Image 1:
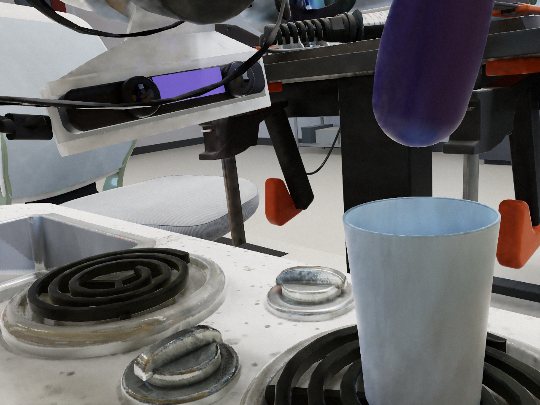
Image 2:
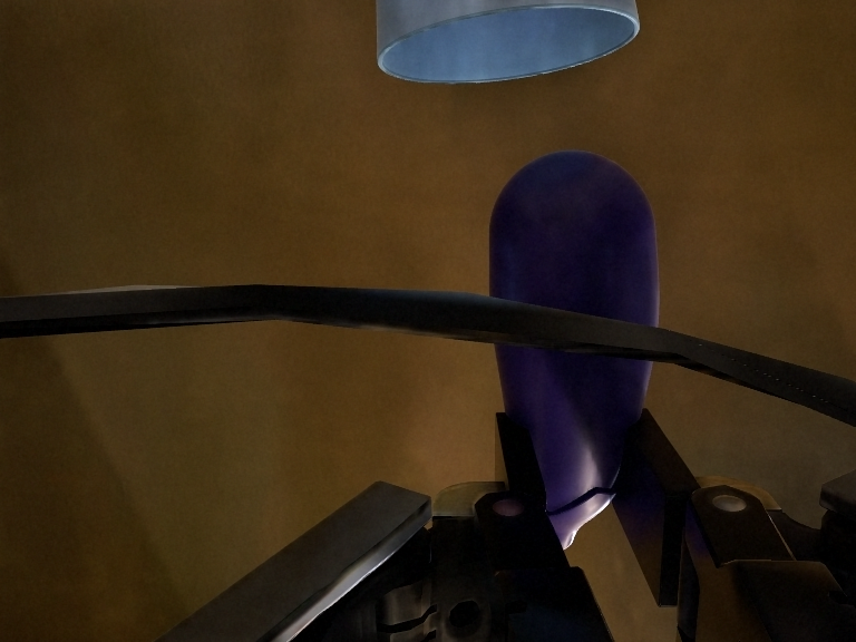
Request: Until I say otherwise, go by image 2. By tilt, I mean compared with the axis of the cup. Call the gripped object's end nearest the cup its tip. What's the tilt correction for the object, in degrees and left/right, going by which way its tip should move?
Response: 4° left

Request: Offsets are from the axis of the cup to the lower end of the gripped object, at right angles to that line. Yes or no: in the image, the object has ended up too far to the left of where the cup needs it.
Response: No

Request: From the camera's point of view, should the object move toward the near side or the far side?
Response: Toward the far side.

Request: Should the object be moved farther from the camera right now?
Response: Yes

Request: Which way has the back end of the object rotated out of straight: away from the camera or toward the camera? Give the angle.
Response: Away from the camera, 19°

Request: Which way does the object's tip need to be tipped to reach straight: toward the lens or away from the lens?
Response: Away from the lens, by 19°.
